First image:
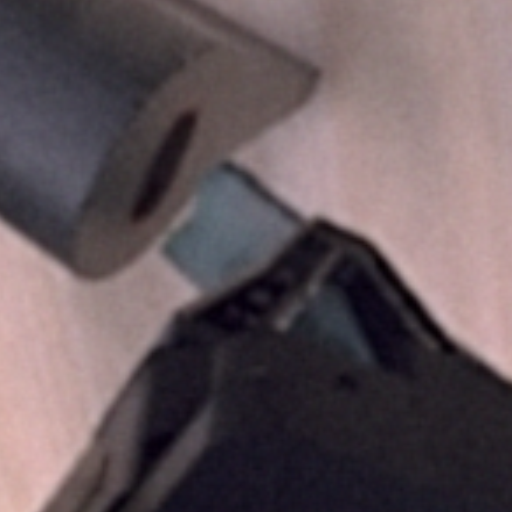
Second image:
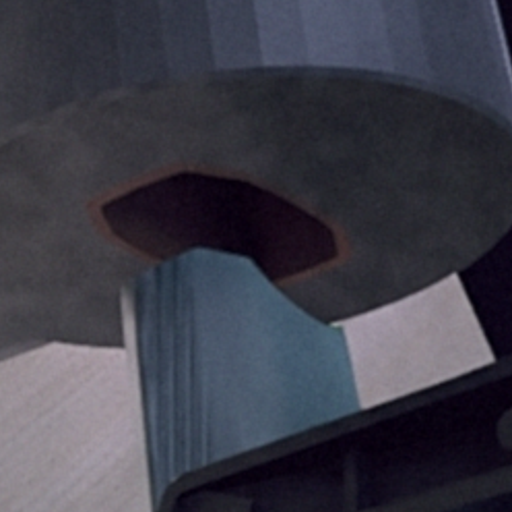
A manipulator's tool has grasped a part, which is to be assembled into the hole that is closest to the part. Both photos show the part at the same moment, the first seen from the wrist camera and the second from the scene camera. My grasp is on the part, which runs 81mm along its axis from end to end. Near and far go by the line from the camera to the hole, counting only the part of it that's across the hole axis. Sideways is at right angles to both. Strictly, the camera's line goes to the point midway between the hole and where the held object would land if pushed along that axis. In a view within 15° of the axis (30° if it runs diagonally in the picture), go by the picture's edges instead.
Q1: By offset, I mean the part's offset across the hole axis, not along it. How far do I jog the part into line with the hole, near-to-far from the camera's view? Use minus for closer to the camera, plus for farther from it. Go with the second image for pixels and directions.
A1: +3.0 mm
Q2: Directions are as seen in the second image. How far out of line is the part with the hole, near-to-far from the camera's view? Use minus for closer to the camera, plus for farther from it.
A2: -3.0 mm
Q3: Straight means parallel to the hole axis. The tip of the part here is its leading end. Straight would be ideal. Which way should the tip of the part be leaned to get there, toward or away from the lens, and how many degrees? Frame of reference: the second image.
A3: Toward the lens, 9°
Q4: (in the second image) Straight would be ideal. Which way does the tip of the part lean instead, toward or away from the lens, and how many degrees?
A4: Away from the lens, 9°
